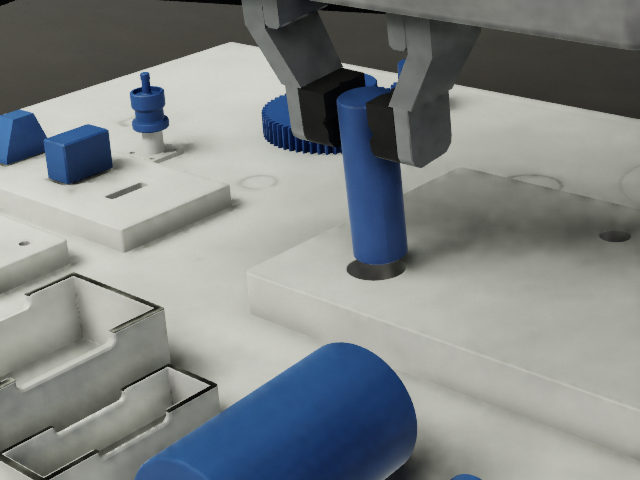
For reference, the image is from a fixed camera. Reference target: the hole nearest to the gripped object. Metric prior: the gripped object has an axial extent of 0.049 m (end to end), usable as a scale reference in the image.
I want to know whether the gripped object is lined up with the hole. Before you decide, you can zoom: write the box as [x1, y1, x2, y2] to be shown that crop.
[230, 70, 540, 380]
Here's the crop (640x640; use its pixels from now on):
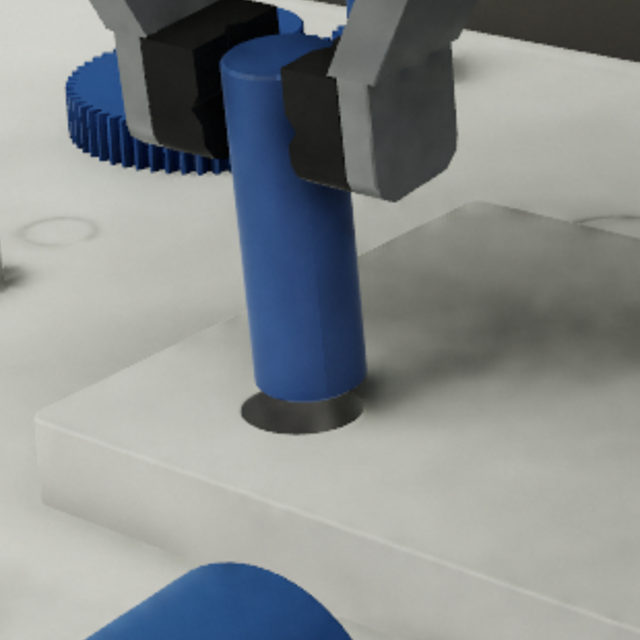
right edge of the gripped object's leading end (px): [367, 371]
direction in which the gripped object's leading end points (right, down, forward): [0.11, 0.88, 0.46]
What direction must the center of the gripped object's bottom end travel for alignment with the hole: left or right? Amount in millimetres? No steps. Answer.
left, 1.4 mm
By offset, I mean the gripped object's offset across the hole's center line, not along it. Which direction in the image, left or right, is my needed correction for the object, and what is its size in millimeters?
Left, 1.4 mm
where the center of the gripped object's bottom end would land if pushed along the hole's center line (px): [312, 399]
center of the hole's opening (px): [302, 407]
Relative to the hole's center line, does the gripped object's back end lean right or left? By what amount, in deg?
left, 3 degrees
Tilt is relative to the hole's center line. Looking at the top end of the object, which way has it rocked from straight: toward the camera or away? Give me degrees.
Toward the camera, 4°
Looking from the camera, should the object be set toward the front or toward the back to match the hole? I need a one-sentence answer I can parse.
It should be set toward the front.
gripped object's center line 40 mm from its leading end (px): [284, 116]
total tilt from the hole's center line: 5 degrees
